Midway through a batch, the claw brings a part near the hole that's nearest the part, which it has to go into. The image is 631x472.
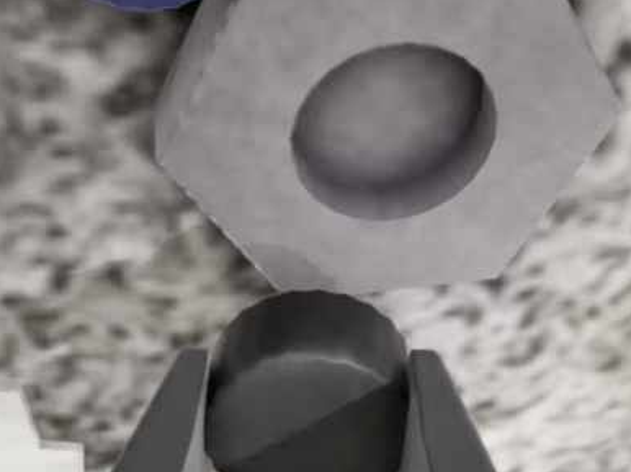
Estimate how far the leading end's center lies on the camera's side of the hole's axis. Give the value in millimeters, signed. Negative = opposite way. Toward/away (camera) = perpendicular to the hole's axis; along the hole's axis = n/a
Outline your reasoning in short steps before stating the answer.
Leading end at [310, 367], hole at [394, 137]
Gap along the axis ≈ 22.8 mm
Pushed straight in, it lands at [290, 252]
Its miss has a component of 88.0 px away from the camera
Scale that way ≈ 6.06 px/mm
Offset = 88.0 / 6.06 = 14.5 mm
Answer: -14.5
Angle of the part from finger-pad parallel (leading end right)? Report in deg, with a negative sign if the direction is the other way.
0
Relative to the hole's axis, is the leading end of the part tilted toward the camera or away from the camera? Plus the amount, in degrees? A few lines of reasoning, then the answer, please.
Leading end at [310, 367]
10 mm back along its center line: [308, 421]
If it were straight, that would be at [320, 427]
The difference has a component of 7.2 px toward the camera
At about 5.76 px/mm, that's 7.2 / 5.76 = 1.2 mm
Its rear end leans asin(1.2 / 10) = 7° that way, so its leading end points away from the camera
Answer: 7° away
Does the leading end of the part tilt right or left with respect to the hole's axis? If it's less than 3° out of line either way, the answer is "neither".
right
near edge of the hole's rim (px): [377, 44]
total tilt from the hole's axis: 10°
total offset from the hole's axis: 22.2 mm
